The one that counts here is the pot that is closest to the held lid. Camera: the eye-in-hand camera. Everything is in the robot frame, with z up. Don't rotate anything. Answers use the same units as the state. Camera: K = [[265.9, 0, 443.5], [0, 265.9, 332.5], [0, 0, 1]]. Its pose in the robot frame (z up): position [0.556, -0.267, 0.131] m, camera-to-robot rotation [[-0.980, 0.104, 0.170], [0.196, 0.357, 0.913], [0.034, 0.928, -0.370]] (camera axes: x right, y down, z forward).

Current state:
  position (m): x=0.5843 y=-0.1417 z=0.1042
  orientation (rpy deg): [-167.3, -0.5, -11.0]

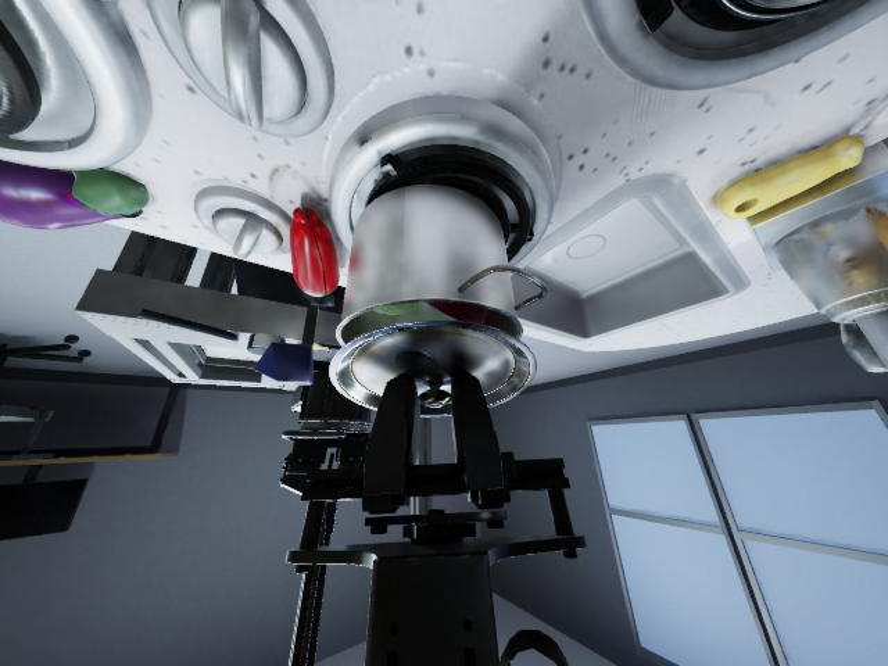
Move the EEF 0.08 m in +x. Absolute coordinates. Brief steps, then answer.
Now at x=0.5843 y=-0.1417 z=0.1042
Move by x=0.0800 y=0.0000 z=0.0000
x: 0.5843 + 0.0800 = 0.6643
y: -0.1417 + 0.0000 = -0.1417
z: 0.1042 + 0.0000 = 0.1042
=> x=0.6643 y=-0.1417 z=0.1042
